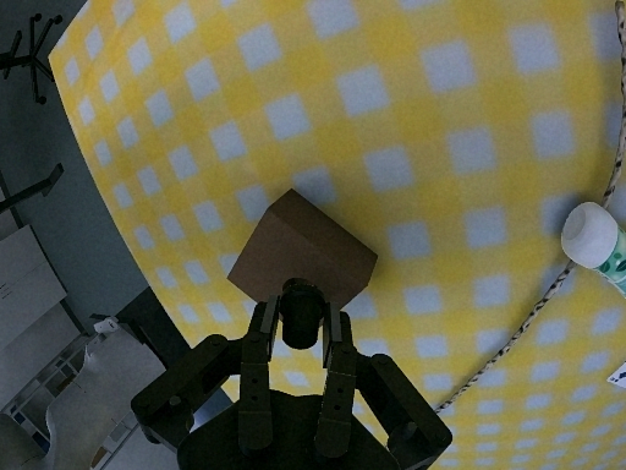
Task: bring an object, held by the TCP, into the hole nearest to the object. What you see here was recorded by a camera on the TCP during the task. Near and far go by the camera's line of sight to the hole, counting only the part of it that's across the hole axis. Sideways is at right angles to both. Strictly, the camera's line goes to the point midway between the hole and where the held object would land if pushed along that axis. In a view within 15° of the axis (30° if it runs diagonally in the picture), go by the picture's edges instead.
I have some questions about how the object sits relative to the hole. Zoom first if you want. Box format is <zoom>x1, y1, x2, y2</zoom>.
<zoom>220, 210, 370, 360</zoom>
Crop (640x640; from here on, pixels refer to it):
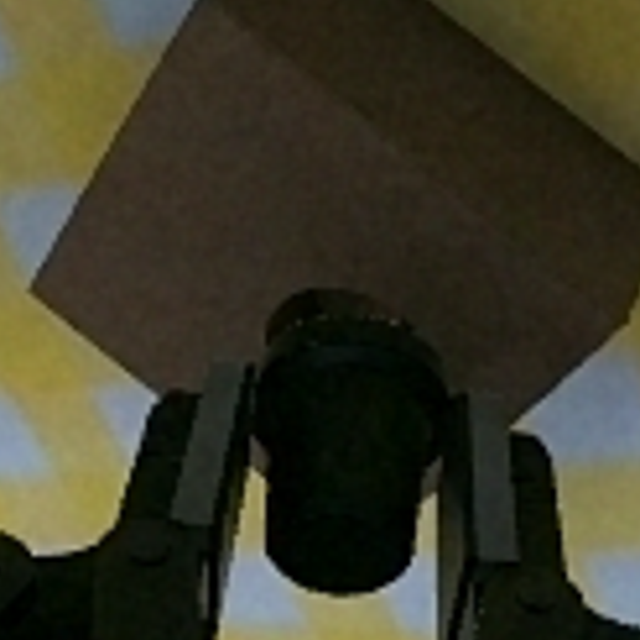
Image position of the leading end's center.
(352, 389)
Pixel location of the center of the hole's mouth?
(350, 365)
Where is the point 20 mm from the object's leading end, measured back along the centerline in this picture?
(343, 485)
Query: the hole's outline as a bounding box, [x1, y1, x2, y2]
[265, 287, 439, 436]
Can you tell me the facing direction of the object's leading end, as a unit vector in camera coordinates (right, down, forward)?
[0.04, -0.51, 0.86]
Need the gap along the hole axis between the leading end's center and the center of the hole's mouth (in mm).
18.9
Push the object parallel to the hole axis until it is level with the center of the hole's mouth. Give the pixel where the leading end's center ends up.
(396, 316)
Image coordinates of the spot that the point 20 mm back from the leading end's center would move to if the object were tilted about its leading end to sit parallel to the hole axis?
(299, 477)
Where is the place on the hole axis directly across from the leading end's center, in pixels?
(306, 436)
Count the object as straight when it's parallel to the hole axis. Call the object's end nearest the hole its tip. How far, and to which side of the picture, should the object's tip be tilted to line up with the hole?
17° to the right
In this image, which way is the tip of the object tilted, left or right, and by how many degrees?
Left, 17 degrees
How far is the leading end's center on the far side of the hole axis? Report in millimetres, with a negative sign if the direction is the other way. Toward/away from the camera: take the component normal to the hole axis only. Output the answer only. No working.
-15.2
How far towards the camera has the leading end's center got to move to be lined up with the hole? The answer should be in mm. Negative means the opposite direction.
-15.2
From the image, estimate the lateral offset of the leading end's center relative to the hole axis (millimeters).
15.3
